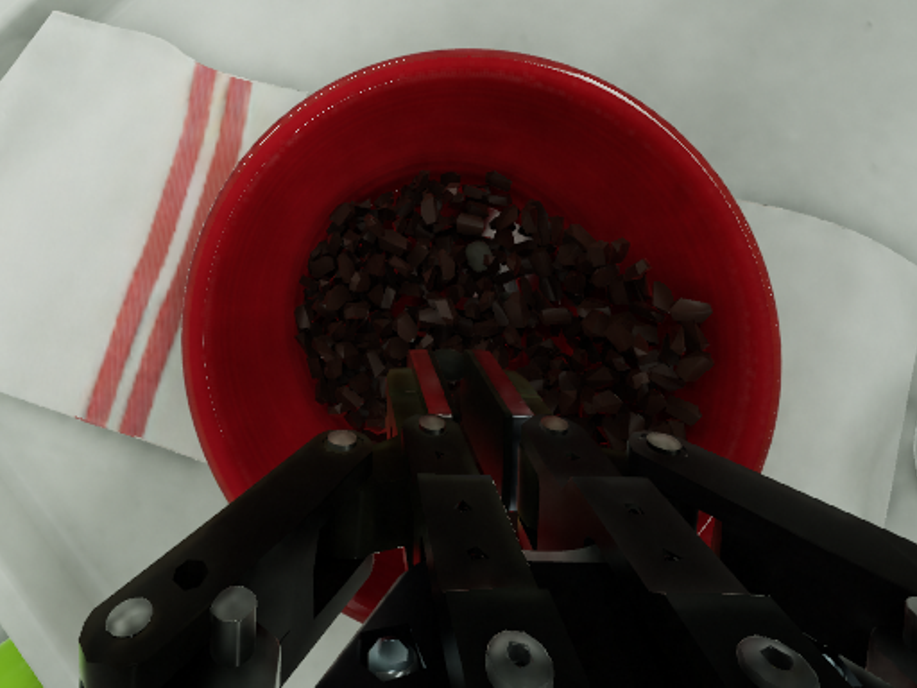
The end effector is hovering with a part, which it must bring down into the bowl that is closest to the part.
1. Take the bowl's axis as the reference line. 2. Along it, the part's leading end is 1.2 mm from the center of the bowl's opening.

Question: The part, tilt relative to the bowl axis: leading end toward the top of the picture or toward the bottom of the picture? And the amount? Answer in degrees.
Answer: Hard to tell from this view: probably between 4 degrees up and 24 degrees down. A closer look or another angle would help.
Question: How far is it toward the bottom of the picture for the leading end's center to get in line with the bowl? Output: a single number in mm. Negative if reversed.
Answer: -6
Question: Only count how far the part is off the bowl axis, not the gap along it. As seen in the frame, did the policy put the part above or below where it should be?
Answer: Below
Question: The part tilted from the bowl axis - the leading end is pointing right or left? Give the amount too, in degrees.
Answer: Unclear from this view: probably between 23 degrees left and 5 degrees right. I'd look again from closer, or from another side.
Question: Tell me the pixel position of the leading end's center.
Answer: (446, 364)
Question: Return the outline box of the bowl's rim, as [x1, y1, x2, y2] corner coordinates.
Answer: [204, 73, 760, 638]
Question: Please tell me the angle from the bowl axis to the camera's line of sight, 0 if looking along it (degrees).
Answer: 13
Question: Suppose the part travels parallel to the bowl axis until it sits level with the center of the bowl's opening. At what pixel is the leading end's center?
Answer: (445, 363)
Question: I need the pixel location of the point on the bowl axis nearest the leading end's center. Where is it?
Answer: (472, 341)
